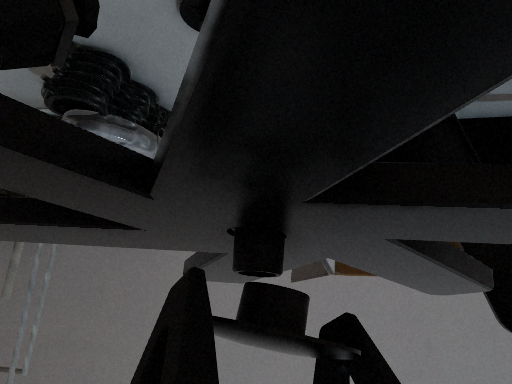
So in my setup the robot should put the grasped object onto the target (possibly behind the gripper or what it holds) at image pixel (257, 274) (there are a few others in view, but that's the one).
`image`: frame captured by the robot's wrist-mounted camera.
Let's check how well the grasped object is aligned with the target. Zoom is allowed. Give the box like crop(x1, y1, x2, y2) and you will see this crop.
crop(220, 224, 380, 384)
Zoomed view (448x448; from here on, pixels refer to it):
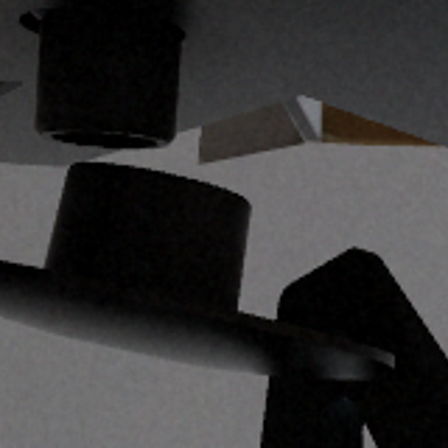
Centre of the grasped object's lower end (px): (159, 184)
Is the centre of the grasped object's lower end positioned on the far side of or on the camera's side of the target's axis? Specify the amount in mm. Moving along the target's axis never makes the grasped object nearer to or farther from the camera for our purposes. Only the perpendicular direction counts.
Can't tell exactly from this view: probably between 5.0 mm to the camera's side and 5.0 mm to the far side. I'd look again from closer, or from another side.
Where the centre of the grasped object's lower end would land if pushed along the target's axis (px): (162, 141)
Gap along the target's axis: 4.4 mm
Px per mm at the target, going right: 9.4
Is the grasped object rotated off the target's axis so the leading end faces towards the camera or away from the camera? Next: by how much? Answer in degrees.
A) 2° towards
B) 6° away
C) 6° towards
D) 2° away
D
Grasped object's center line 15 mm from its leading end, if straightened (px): (150, 338)
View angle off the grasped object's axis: 82°
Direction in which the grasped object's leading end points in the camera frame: [0.21, -0.92, 0.32]
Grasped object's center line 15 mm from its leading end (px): (130, 335)
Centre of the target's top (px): (104, 140)
